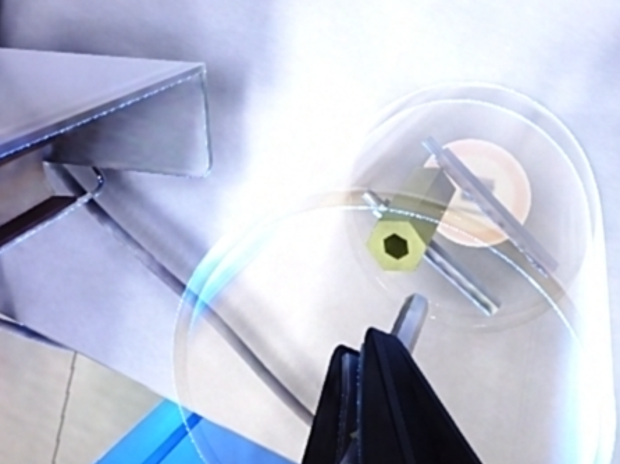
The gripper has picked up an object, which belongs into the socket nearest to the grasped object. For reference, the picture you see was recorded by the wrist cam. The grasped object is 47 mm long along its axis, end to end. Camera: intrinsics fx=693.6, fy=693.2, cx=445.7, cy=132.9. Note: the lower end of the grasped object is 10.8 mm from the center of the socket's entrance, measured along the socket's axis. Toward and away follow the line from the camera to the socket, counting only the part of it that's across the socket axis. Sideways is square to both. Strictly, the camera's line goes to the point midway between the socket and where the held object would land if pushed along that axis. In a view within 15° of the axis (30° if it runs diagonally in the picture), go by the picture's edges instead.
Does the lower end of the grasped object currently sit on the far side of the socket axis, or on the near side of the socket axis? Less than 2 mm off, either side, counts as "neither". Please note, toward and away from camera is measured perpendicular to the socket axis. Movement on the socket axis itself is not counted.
Far side

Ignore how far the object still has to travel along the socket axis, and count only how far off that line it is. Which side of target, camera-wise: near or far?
Far.

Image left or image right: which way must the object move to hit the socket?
Image left

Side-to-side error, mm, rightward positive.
10.2 mm

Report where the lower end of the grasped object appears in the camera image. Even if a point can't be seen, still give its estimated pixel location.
(417, 303)

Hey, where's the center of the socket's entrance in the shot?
(395, 246)

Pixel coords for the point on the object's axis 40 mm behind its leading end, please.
(362, 436)

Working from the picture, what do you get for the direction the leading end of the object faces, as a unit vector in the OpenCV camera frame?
[0.19, -0.32, 0.93]

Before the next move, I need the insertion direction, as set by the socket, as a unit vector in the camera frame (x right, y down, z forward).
[0.20, -0.30, 0.93]

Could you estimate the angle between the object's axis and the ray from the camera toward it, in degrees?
35°

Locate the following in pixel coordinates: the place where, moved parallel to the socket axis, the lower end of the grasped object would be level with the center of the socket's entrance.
(428, 279)
